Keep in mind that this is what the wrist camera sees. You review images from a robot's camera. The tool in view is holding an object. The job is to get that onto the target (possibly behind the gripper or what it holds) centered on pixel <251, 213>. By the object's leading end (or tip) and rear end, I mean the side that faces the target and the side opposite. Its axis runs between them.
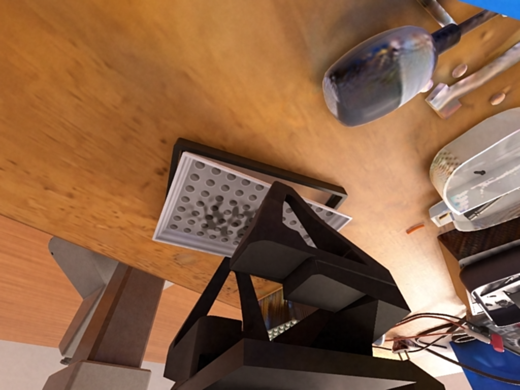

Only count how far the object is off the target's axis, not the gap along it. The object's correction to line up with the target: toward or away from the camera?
Away

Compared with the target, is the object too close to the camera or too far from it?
Too close

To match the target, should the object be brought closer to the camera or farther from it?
Farther

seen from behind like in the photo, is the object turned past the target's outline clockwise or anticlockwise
clockwise
